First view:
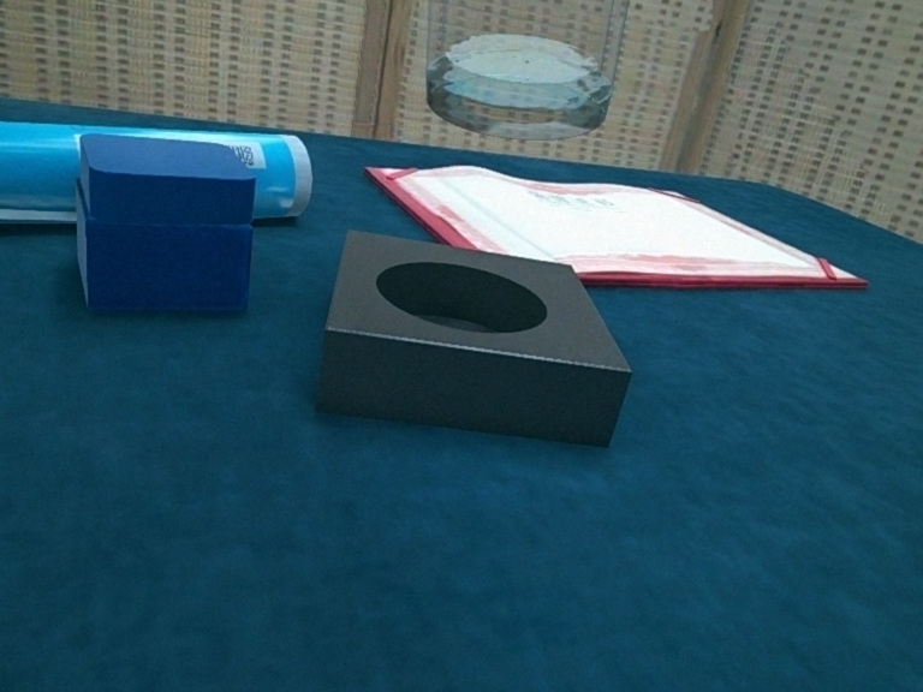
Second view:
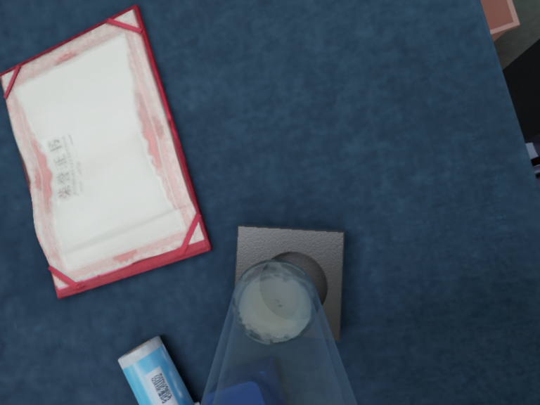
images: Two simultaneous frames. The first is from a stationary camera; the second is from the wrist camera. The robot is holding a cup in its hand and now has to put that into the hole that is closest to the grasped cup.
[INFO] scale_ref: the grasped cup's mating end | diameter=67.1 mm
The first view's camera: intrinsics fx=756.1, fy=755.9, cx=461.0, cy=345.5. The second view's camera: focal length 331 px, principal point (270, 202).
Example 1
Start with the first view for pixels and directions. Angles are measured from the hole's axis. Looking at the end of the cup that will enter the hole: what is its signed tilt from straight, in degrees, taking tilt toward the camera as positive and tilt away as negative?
-13°
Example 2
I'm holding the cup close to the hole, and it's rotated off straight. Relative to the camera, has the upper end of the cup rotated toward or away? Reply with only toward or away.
toward
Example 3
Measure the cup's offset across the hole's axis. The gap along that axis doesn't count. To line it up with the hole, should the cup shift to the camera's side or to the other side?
the camera's side
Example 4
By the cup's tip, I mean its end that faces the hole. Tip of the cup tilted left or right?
Right
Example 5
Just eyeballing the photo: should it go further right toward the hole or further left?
It should go further left.
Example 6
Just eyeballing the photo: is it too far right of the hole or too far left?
It's too far right.
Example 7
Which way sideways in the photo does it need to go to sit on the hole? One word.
left
